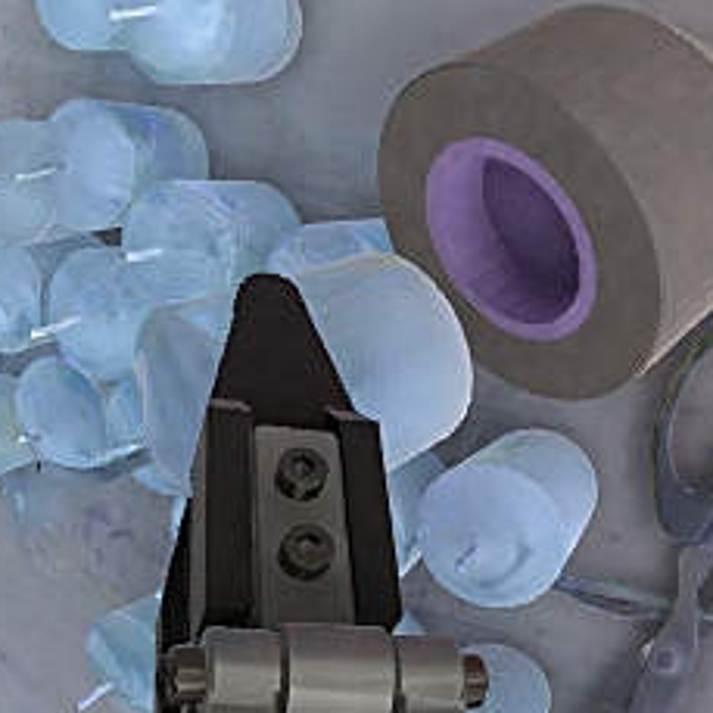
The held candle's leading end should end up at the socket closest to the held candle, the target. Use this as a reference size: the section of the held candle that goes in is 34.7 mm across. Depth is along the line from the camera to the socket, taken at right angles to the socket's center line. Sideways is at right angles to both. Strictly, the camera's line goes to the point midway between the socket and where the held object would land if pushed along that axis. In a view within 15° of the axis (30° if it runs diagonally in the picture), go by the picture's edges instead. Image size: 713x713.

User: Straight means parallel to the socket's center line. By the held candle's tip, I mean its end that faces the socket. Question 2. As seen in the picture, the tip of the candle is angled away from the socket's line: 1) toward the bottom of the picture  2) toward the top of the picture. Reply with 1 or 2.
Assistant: 1
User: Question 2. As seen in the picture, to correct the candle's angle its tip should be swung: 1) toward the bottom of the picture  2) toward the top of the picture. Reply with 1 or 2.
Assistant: 2
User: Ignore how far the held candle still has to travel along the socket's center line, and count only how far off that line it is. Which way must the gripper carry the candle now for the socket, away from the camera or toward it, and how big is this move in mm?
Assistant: Away from the camera, 6 mm.
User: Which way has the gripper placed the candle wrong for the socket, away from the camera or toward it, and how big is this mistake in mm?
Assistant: Toward the camera, 6 mm.
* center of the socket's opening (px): (505, 242)
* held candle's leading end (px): (405, 344)
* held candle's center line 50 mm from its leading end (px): (139, 451)
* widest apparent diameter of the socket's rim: 187 px
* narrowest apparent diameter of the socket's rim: 119 px
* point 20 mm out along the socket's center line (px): (432, 289)
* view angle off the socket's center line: 51°
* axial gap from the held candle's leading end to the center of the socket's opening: 35 mm
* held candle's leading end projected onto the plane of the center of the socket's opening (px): (539, 254)
